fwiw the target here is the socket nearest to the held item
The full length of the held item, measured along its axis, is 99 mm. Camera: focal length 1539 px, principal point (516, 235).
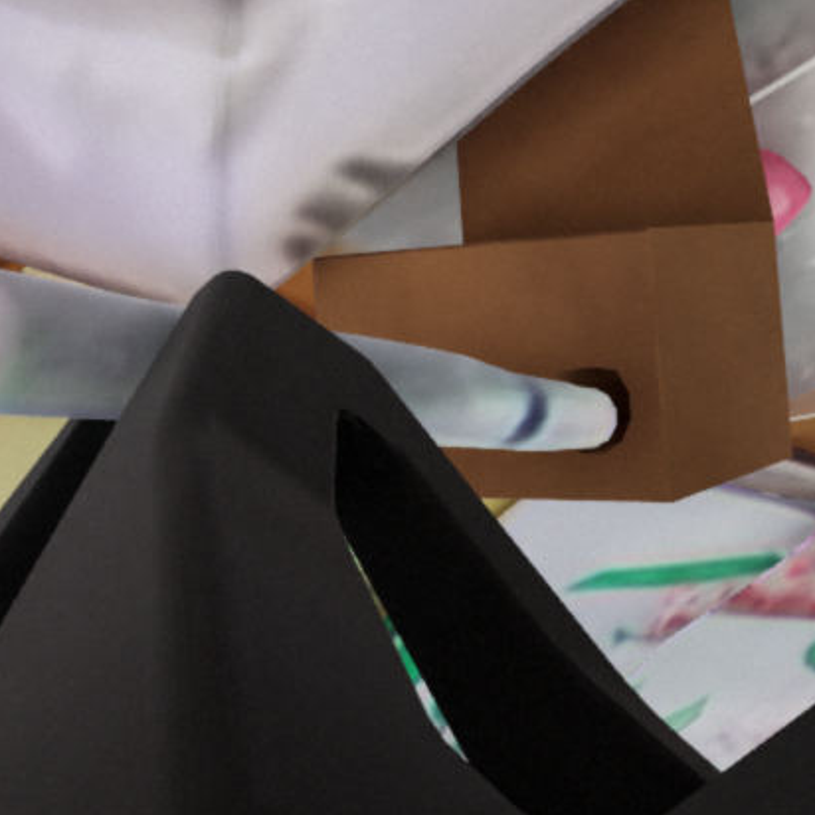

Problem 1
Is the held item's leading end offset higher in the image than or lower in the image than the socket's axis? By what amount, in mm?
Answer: Lower, 1.4 mm
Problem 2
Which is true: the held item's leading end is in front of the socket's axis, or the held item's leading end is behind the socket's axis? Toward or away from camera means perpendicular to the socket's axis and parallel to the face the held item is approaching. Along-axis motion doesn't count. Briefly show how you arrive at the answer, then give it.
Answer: Leading end at (594, 418), socket at (589, 406)
Gap along the axis ≈ 7.3 mm
Pushed straight in, it lands at (625, 410)
Its miss has a component of 34.3 px toward the viewer
Scale that way ≈ 7.35 px/mm
Offset = 34.3 / 7.35 = 4.7 mm
Answer: In front
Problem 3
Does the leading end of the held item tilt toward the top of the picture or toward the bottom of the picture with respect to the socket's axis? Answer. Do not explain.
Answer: Down
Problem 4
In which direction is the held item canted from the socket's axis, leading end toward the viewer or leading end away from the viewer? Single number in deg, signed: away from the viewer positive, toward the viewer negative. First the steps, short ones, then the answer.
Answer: Leading end at (594, 418)
50 mm back along its center line: (377, 392)
If it were straight, that would be at (297, 494)
The difference has a component of 89.4 px toward the viewer
At about 9.13 px/mm, that's 89.4 / 9.13 = 9.8 mm
Its back end leans asin(9.8 / 50) = 11° that way, so its leading end points away from the viewer
Answer: 11
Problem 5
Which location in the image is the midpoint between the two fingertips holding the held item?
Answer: (235, 369)
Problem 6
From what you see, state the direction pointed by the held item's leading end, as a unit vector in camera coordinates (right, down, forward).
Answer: [0.40, 0.15, 0.90]
